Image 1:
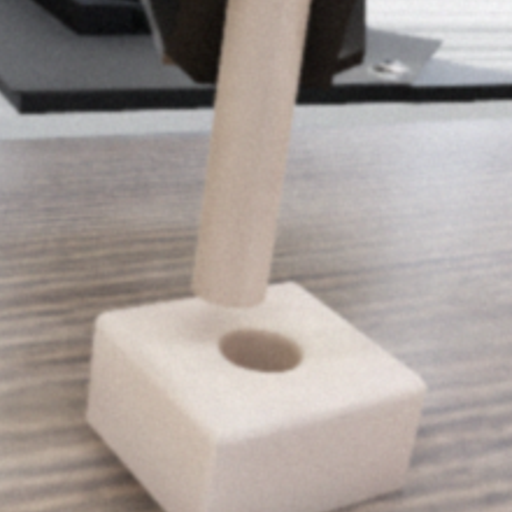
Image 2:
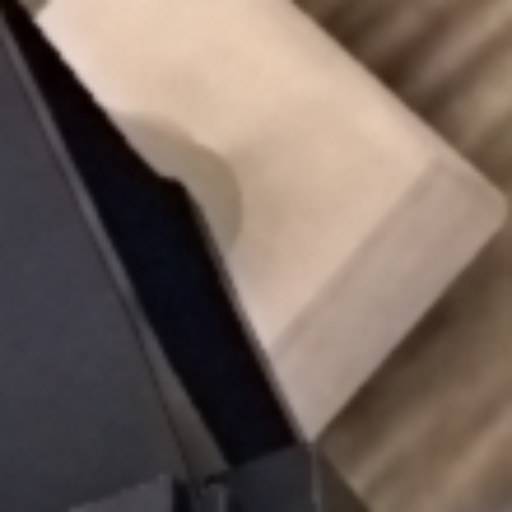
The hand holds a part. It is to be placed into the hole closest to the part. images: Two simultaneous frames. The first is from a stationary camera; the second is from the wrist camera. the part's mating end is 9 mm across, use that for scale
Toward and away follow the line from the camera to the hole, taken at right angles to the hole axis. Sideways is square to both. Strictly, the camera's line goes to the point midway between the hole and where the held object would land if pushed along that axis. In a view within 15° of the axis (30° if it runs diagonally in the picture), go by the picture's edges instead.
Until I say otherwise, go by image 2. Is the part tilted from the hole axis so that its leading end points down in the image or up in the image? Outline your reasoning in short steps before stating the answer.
Leading end at [176, 213]
10 mm back along its center line: [109, 189]
If it were straight, that would be at [107, 176]
The difference has a component of 11.0 px down in the image
At about 17.29 px/mm, that's 11.0 / 17.29 = 0.6 mm
Its rear end leans asin(0.6 / 10) = 3° that way, so its leading end points up in the image
Final answer: up
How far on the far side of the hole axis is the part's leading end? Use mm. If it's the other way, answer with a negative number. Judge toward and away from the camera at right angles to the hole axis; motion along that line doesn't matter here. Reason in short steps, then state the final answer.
Image 2: leading end at [176, 213], hole at [130, 190]
Image 1: leading end at [228, 293], hole at [261, 347]
Let g be the gap along the axis, d the offset away from image 2's camera, and s the offset downward in image 2
s ≈ -0.1 mm
In image 2 it looks -3.2 mm out along the axis: 0.47 g + 0.88 d = -3.2
In image 1 it looks 5.8 mm out along the axis: 0.88 g - 0.29 d + 0.38 s = 5.8
Solving: g = 4.6 mm, d = -6.1 mm
Final answer: -6.1
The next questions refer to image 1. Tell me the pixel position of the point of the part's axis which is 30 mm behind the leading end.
[265, 43]
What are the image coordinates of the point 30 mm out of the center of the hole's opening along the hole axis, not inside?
[300, 106]
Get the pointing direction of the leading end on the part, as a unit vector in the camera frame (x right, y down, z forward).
[-0.15, 0.92, 0.36]
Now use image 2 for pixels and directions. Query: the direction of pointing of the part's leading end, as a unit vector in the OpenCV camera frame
[0.31, 0.25, 0.92]
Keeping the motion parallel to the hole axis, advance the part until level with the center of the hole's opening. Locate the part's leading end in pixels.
[206, 229]
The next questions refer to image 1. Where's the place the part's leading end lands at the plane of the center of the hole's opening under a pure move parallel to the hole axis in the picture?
[223, 326]
